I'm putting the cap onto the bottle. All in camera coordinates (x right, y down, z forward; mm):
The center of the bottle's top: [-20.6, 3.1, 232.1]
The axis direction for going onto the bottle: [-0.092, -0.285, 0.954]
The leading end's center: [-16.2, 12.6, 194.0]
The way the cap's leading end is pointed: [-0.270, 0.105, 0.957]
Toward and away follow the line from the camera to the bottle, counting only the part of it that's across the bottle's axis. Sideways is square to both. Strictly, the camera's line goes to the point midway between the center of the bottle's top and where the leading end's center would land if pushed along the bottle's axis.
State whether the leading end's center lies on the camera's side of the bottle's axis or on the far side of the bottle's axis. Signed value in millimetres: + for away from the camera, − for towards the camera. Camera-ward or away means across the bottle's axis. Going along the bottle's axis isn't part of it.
-1.7

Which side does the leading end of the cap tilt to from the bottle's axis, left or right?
left

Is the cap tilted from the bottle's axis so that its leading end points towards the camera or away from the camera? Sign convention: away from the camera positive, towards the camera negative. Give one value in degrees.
22

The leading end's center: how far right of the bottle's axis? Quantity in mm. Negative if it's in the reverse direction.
0.7
